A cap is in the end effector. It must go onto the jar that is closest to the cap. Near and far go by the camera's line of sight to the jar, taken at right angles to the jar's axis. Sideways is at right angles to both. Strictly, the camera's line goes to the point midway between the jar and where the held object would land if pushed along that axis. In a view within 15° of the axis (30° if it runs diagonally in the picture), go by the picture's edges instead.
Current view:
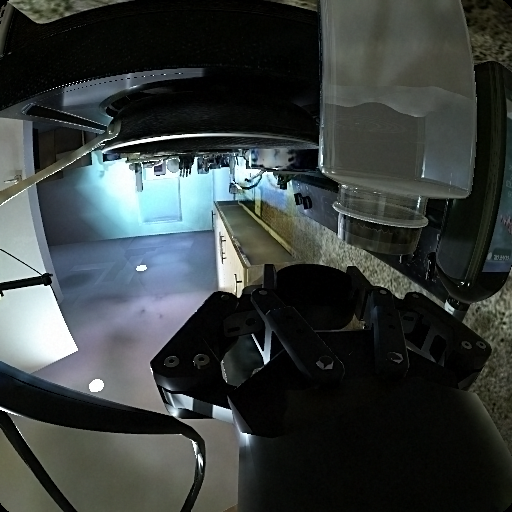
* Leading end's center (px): (316, 281)
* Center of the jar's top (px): (376, 238)
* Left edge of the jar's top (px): (335, 232)
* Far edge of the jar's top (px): (374, 227)
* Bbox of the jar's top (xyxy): [335, 226, 415, 255]
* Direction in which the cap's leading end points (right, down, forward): [0.02, -0.92, -0.38]
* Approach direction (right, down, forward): [0.01, -0.92, -0.39]

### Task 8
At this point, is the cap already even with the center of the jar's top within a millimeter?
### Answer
No
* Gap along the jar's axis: 30.8 mm

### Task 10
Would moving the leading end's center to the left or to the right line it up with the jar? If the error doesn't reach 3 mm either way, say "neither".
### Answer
Right
